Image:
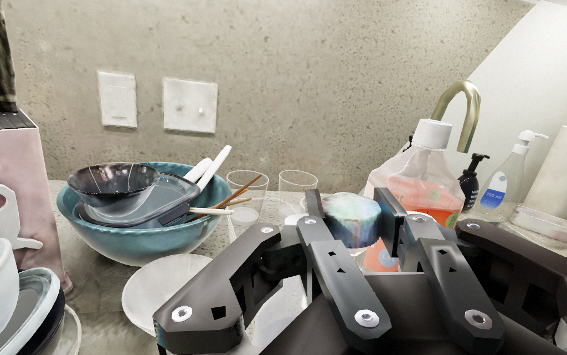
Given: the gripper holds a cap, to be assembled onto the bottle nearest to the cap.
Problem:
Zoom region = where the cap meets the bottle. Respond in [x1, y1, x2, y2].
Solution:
[290, 180, 390, 280]
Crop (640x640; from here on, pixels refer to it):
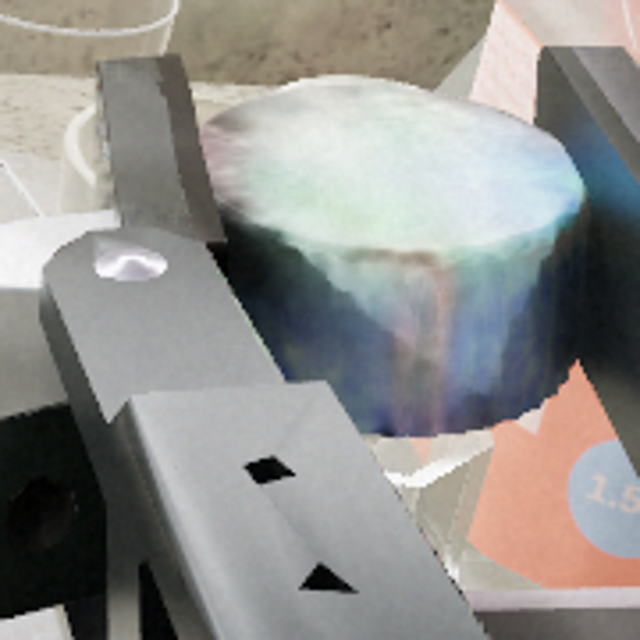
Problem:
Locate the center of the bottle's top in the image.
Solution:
[331, 384]
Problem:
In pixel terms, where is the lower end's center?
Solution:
[370, 328]
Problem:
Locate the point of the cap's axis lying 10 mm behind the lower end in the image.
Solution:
[377, 224]
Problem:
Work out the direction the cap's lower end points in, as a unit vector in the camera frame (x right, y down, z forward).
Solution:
[0.02, 0.94, 0.35]
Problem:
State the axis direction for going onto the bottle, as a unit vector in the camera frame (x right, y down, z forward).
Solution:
[-0.14, 0.92, 0.37]
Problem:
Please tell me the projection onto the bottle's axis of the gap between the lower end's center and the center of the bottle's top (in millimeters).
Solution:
5 mm
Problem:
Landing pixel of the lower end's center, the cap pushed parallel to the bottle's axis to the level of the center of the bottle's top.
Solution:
[357, 380]
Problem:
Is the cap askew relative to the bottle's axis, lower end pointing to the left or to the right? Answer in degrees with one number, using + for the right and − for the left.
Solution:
9.6
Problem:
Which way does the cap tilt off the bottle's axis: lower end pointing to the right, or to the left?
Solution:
right
